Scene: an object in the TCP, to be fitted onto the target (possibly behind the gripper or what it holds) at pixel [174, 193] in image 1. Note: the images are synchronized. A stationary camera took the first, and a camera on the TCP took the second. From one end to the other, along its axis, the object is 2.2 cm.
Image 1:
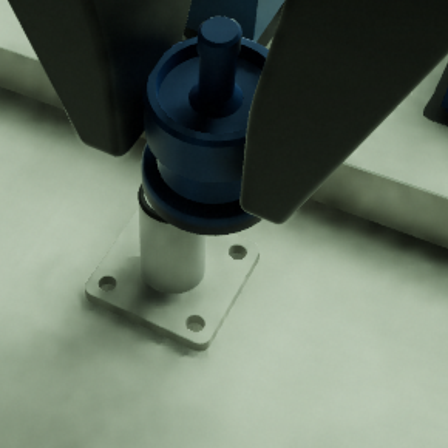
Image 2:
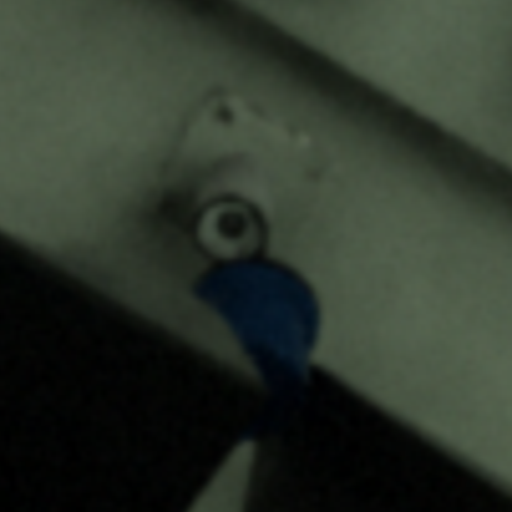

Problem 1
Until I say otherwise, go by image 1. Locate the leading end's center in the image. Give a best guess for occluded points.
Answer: (211, 178)
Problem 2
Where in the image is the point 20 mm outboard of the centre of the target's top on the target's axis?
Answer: (176, 61)
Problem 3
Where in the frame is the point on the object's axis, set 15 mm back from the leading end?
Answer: (216, 85)
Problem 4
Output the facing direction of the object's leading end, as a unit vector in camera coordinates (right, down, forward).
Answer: [0.14, 0.55, 0.83]
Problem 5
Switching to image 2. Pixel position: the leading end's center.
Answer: (253, 311)
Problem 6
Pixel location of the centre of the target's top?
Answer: (229, 231)
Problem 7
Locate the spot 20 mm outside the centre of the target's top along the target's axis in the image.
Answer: (212, 305)
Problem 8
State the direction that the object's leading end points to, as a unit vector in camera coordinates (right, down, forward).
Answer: [0.09, -0.28, 0.96]
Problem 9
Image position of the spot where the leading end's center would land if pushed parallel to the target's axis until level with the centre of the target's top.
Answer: (258, 279)
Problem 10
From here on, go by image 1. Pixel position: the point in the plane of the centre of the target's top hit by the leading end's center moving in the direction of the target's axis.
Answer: (207, 229)
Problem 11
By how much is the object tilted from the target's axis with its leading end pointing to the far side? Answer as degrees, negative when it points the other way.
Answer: 8
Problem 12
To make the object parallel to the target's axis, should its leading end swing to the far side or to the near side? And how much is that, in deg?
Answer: 8° to the near side
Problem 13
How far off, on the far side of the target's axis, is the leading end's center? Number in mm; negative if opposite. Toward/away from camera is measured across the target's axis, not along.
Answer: -5.2
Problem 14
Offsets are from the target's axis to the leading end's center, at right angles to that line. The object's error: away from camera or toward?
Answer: Toward the camera.
